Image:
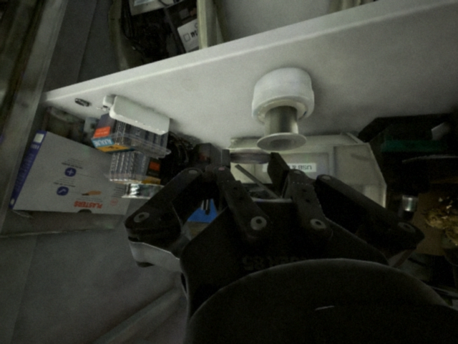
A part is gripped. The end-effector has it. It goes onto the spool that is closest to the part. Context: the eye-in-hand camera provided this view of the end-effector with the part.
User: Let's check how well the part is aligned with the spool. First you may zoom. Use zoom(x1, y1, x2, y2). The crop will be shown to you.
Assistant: zoom(150, 40, 330, 220)
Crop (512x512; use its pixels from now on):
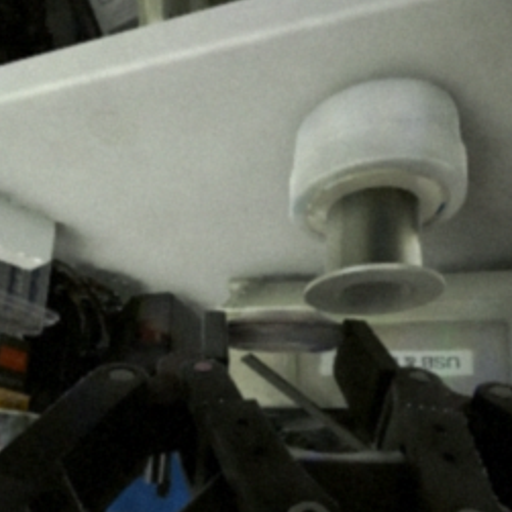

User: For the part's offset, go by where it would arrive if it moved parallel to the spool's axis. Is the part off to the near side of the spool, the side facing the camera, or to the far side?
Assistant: far

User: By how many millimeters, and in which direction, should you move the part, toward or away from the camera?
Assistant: 3 mm toward the camera

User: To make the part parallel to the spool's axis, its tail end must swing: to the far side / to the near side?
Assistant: near side

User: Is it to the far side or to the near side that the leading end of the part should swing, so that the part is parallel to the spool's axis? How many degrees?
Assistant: 8.8° to the far side

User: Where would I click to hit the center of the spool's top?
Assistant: (372, 295)

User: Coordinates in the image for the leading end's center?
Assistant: (282, 315)

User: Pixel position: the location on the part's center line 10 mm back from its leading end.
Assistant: (281, 344)

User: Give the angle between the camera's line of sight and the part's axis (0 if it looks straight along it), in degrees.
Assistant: 80.7

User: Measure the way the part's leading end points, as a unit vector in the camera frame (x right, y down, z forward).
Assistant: [0.03, -1.00, 0.04]

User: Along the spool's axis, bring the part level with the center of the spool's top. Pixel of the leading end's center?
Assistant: (282, 300)

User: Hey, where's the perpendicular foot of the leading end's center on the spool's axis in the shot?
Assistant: (372, 312)

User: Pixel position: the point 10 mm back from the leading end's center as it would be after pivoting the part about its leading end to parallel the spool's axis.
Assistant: (281, 344)
